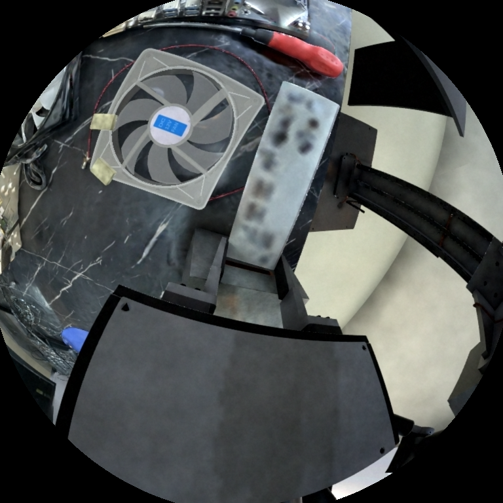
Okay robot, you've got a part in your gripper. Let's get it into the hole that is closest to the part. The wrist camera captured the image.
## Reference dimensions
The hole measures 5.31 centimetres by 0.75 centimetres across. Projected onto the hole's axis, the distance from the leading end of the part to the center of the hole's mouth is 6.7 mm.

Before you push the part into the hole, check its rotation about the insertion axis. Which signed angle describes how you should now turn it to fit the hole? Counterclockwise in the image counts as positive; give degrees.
+15°
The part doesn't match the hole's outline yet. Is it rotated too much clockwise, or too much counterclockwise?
It's rotated too much clockwise.
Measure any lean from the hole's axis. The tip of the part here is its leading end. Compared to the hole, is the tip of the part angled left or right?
Right.
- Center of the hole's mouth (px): (246, 267)
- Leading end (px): (249, 263)
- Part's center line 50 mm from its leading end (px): (268, 213)
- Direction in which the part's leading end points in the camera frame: [-0.32, 0.86, 0.41]
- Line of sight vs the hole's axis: 60°
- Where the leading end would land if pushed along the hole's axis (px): (246, 268)
